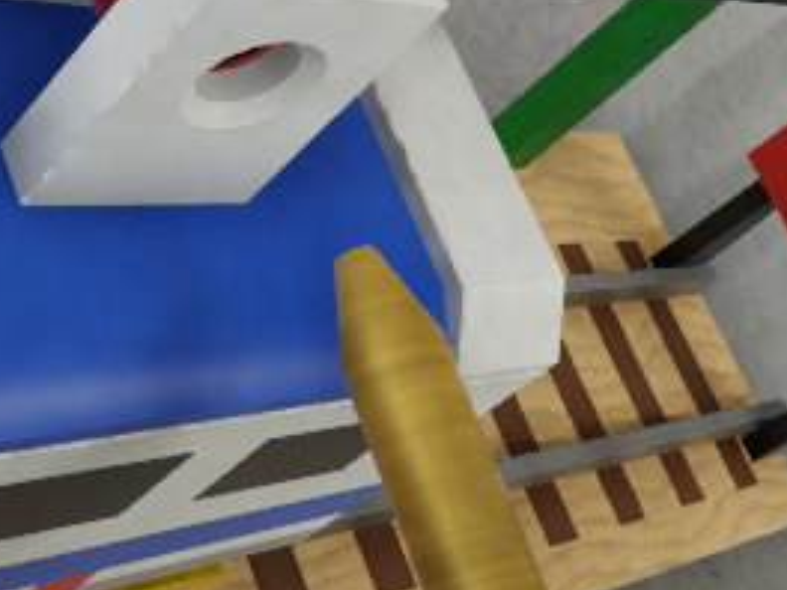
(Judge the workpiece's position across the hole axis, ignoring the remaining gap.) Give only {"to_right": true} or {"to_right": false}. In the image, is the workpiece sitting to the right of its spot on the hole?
{"to_right": true}

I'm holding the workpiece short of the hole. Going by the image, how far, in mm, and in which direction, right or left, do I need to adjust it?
2 mm, left

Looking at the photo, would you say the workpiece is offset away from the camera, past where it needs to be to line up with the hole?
Yes

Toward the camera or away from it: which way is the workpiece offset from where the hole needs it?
Away

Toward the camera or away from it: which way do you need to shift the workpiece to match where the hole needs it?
Toward
